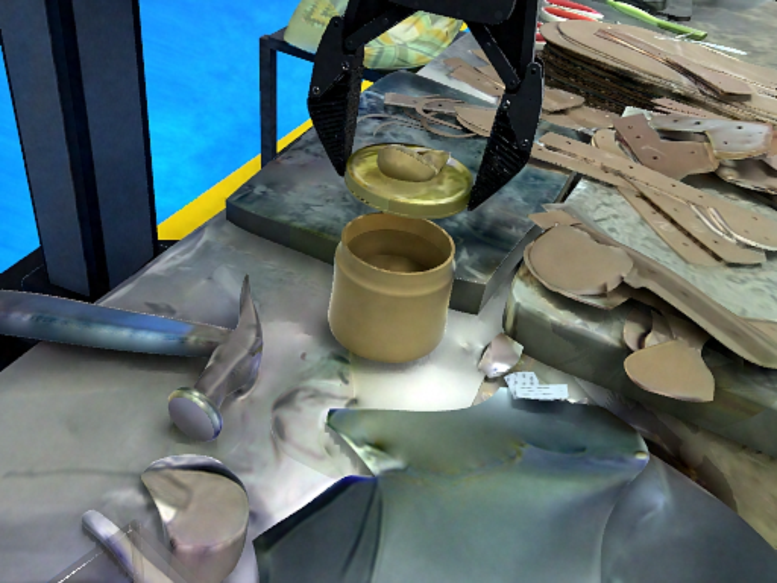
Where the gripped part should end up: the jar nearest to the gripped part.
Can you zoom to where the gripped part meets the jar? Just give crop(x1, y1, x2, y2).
crop(210, 90, 450, 330)
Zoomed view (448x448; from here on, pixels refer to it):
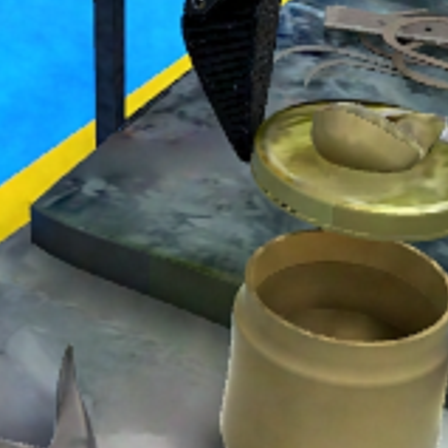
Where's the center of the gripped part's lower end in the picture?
(369, 178)
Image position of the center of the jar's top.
(351, 282)
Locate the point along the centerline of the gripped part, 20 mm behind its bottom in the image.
(378, 126)
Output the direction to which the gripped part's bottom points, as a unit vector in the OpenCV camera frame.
[-0.14, 0.80, 0.59]
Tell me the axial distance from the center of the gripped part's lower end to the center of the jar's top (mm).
44.0
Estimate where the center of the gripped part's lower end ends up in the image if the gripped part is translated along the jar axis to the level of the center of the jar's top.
(353, 283)
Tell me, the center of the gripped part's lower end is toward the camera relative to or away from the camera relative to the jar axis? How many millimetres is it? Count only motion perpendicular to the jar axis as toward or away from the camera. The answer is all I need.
0.2 mm toward
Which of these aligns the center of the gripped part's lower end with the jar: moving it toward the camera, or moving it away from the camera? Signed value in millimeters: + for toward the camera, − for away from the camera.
-0.2
